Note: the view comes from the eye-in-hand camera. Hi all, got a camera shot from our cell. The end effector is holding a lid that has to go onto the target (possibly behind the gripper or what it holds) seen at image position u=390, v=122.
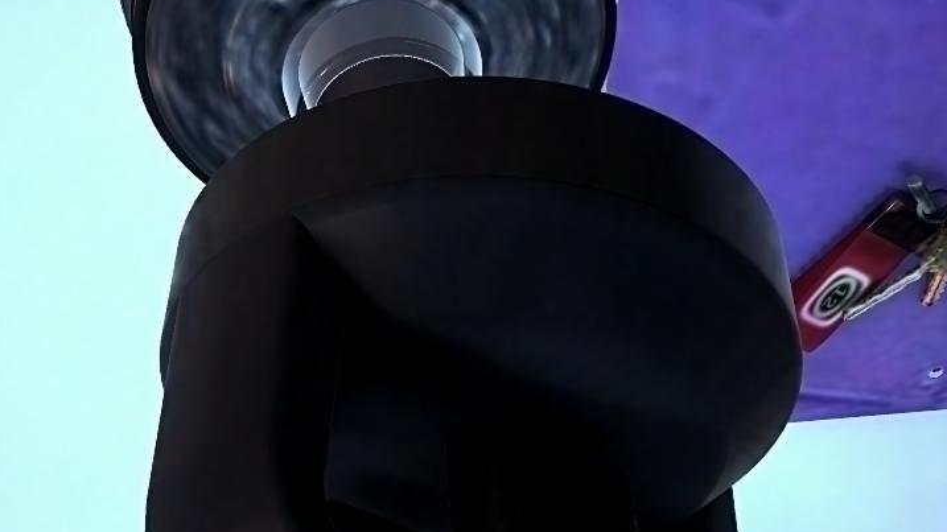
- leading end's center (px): [476, 298]
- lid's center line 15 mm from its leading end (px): [476, 397]
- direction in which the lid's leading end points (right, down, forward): [0.04, -0.75, 0.66]
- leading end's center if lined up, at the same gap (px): [421, 302]
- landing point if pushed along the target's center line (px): [436, 119]

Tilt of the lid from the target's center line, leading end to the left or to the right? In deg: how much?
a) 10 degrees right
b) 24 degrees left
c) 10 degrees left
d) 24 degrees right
a

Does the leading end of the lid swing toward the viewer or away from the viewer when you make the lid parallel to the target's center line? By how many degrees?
away, 6 degrees

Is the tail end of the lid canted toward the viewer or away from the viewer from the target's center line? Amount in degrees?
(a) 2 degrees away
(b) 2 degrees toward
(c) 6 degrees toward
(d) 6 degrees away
d

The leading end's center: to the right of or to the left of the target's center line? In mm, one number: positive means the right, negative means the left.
7

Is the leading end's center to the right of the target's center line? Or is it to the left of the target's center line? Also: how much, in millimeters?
right, 7 mm
